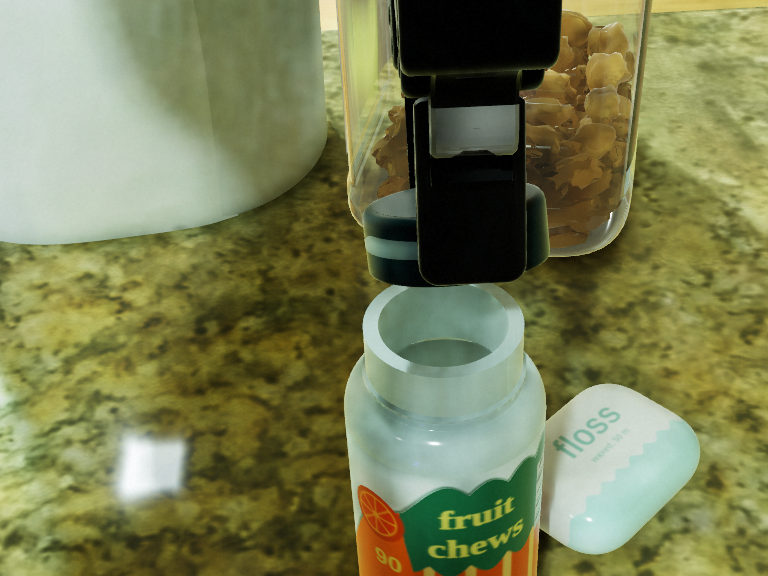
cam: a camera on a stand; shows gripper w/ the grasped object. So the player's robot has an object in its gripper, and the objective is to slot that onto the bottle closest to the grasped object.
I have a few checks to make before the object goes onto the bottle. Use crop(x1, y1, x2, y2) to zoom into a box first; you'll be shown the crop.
crop(240, 140, 630, 530)
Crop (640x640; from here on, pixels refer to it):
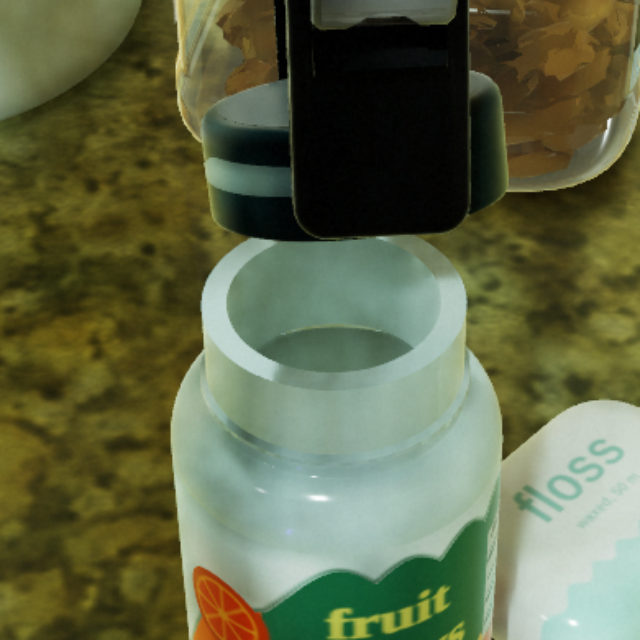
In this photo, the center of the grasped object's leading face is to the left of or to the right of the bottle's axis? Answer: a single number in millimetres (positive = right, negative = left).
4
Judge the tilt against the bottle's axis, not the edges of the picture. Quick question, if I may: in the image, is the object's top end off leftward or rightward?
It is off 6° leftward.
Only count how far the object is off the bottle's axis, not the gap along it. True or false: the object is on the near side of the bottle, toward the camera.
True
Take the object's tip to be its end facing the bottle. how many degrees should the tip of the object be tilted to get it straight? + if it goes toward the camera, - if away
-23°
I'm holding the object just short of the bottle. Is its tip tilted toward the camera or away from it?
Toward the camera.
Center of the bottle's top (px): [333, 298]
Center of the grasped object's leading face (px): [359, 198]
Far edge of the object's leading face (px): [364, 162]
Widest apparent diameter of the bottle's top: 264 px
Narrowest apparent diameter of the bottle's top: 173 px
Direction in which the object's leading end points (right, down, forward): [0.12, 0.95, 0.27]
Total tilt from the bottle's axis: 24 degrees
